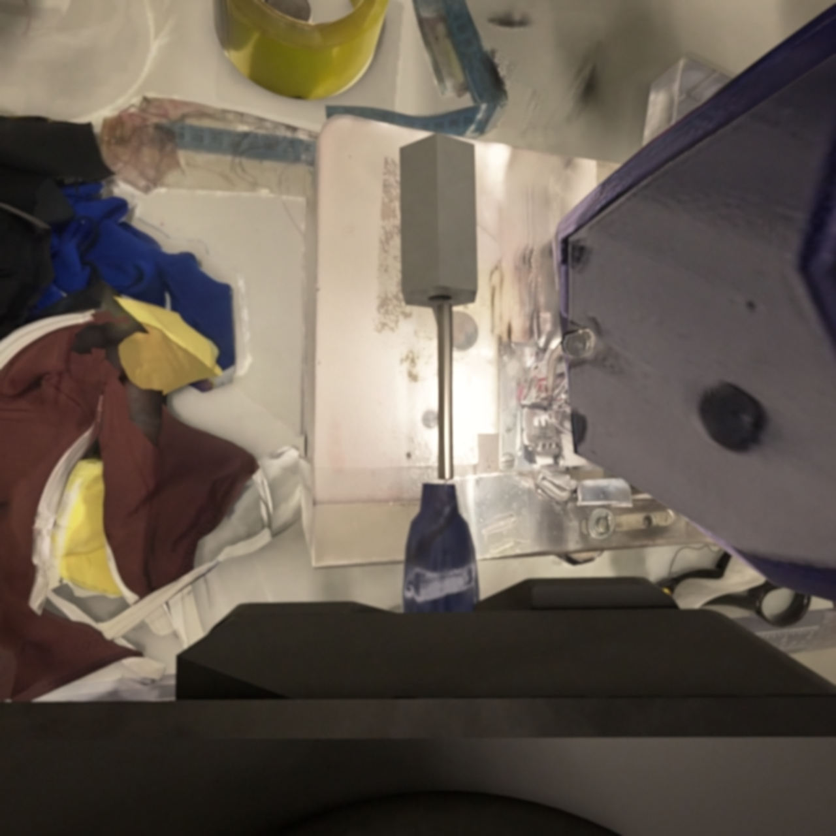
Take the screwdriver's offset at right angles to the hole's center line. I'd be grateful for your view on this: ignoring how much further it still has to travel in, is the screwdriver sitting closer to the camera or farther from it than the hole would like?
farther

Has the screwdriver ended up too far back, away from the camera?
Yes

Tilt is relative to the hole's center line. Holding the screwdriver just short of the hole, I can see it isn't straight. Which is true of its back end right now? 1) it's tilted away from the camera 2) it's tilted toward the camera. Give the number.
2

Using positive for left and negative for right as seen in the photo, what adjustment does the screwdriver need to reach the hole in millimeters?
+1.5 mm

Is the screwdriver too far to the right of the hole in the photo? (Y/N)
Y
